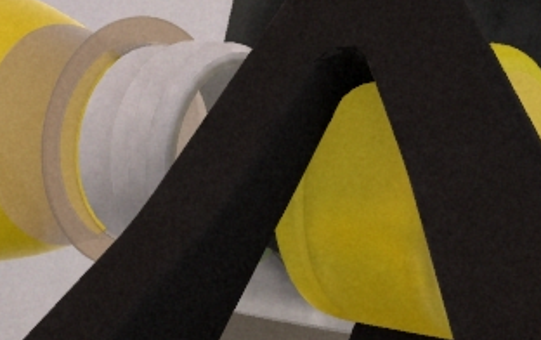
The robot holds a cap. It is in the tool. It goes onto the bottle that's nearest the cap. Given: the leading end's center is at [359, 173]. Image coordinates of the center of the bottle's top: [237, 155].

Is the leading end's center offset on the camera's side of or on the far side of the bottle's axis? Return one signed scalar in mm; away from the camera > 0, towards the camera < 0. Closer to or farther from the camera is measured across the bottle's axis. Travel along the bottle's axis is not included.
-2.5
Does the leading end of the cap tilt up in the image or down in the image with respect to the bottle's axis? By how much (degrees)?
1° up
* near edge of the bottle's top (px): [164, 146]
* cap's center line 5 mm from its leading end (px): [398, 179]
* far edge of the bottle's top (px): [300, 163]
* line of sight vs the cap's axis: 56°
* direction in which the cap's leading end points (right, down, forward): [-0.80, -0.11, 0.59]
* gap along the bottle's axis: 19.3 mm
